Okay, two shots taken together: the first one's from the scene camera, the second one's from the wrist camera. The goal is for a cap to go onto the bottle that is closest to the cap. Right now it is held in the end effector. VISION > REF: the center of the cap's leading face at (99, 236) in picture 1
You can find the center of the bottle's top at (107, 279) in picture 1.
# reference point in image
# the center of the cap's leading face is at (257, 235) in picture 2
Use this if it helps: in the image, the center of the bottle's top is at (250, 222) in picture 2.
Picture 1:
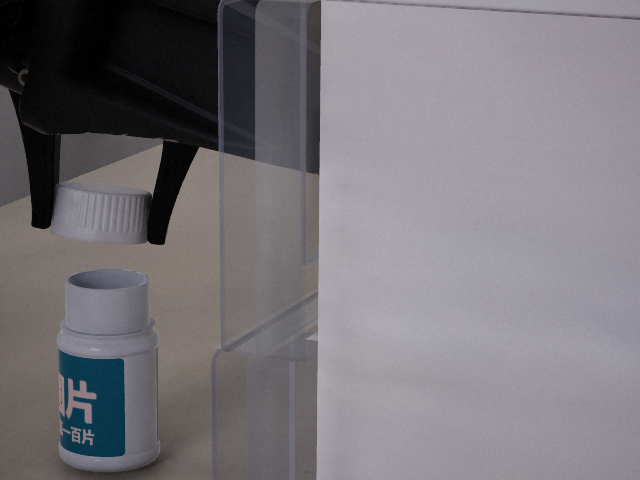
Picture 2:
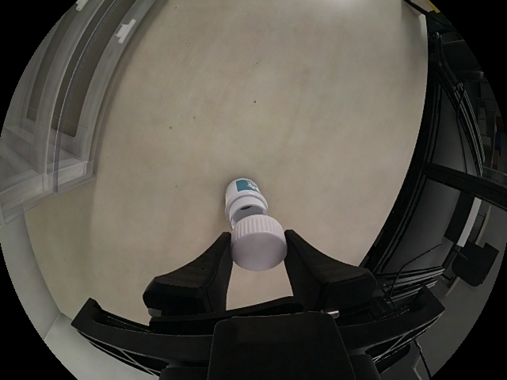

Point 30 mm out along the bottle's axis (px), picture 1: (105, 199)
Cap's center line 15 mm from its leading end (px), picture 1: (103, 196)
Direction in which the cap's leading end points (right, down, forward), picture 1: [-0.11, 0.99, 0.11]
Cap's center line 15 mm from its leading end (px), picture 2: (259, 250)
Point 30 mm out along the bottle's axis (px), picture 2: (256, 245)
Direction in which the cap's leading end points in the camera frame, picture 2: [-0.05, -0.41, 0.91]
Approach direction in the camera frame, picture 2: [-0.15, -0.29, 0.94]
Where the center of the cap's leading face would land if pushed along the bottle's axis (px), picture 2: (254, 225)
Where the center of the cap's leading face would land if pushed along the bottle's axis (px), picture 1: (99, 277)

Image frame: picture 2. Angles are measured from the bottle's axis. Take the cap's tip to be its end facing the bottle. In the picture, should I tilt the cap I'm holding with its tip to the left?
Yes

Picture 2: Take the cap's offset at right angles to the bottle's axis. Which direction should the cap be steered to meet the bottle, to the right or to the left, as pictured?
It should be steered to the left.

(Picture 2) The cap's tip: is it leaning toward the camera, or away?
toward

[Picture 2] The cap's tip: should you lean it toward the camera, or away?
away

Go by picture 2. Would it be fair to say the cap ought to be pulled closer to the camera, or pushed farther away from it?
pulled

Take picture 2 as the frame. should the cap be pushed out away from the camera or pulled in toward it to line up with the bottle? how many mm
pulled in toward the camera, 3.2 mm
